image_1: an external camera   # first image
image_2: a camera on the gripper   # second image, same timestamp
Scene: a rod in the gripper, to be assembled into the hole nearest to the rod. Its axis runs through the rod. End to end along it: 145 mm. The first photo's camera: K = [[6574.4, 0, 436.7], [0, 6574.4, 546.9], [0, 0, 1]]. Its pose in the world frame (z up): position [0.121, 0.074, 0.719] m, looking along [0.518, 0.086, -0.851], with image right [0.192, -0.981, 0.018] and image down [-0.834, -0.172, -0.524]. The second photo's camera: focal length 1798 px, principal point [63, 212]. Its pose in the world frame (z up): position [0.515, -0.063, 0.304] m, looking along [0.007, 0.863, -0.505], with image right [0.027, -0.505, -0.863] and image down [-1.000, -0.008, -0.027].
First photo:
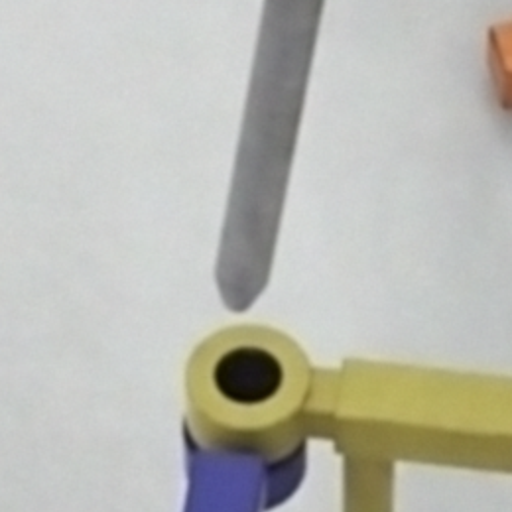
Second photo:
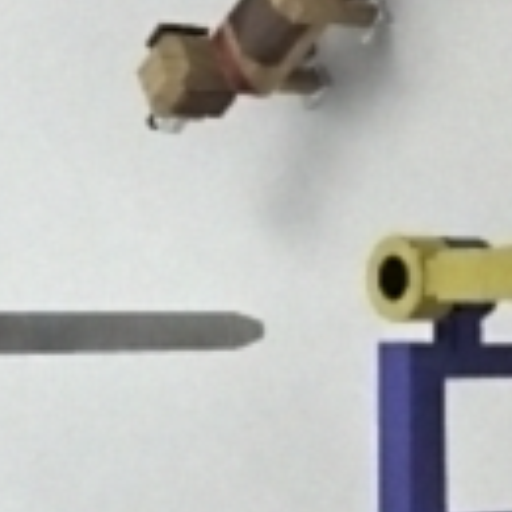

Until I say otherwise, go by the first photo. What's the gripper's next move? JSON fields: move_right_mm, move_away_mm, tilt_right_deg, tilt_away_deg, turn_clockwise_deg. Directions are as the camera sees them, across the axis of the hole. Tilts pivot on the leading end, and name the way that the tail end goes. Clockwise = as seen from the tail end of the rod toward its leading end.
{"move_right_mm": 1.1, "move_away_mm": 8.1, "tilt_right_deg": -6, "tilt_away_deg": 1, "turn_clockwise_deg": 0}
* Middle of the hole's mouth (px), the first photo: [248, 375]
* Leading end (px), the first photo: [237, 299]
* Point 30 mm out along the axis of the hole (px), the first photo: [246, 221]
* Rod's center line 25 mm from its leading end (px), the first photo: [261, 168]
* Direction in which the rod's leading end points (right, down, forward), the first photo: [-0.13, 0.51, 0.85]
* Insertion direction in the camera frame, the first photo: [-0.02, 0.52, 0.85]
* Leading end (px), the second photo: [257, 330]
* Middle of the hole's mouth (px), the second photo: [392, 278]
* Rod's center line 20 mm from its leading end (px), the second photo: [156, 331]
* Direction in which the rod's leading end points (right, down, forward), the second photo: [0.80, 0.03, 0.60]
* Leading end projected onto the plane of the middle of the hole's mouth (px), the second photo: [394, 329]
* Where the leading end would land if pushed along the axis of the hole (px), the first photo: [239, 437]

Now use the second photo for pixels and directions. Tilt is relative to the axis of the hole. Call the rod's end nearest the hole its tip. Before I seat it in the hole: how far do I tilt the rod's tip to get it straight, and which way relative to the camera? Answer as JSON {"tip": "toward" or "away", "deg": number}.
{"tip": "toward", "deg": 6}

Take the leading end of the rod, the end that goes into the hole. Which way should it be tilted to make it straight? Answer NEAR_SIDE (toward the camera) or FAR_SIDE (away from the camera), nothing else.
NEAR_SIDE
